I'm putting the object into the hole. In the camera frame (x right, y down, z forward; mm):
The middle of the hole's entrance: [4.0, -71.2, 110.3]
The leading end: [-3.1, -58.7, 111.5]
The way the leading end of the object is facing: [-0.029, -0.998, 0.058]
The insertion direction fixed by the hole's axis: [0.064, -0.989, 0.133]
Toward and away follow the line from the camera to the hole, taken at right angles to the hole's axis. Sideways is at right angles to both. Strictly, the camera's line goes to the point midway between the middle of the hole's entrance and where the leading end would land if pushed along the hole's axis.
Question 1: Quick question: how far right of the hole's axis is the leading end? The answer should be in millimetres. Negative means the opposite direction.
-6
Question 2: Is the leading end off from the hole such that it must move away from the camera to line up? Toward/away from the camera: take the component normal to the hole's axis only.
No
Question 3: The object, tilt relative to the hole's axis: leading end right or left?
Left
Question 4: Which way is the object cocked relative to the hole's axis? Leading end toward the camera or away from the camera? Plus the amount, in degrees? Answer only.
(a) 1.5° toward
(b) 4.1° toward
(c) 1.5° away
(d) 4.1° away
b
